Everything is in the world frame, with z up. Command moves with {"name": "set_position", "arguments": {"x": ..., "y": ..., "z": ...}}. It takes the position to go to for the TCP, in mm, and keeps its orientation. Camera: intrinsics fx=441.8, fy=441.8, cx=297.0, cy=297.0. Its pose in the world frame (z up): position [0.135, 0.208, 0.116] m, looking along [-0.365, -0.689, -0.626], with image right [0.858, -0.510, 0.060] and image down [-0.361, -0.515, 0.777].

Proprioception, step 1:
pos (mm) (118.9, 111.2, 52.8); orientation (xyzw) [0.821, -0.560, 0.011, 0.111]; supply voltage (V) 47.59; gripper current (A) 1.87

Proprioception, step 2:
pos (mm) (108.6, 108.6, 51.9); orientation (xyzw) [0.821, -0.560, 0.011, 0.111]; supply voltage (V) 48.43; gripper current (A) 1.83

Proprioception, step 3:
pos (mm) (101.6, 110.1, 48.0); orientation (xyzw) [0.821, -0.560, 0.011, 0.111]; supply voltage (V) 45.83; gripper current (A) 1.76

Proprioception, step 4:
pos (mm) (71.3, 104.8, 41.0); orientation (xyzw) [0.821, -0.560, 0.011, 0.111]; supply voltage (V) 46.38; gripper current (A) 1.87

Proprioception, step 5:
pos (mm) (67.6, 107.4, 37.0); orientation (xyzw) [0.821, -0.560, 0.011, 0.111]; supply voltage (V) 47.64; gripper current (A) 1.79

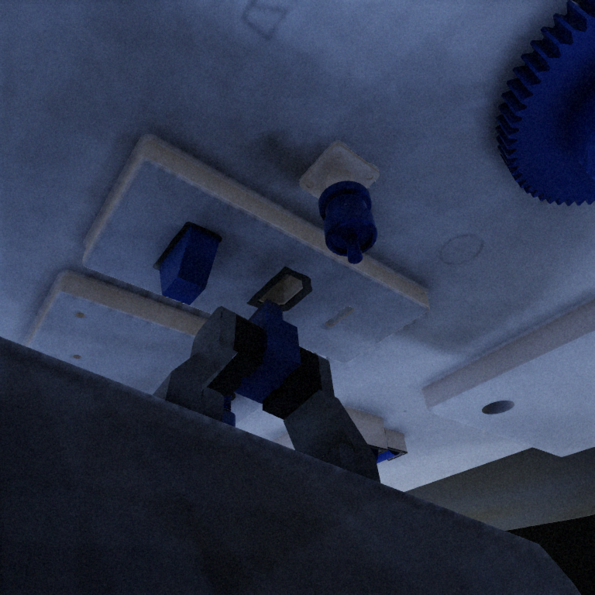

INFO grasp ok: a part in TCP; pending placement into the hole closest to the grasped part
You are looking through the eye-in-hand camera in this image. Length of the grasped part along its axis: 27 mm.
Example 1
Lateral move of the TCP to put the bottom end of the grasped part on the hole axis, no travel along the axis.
{"name": "set_position", "arguments": {"x": 74.6, "y": 104.9, "z": 37.0}}
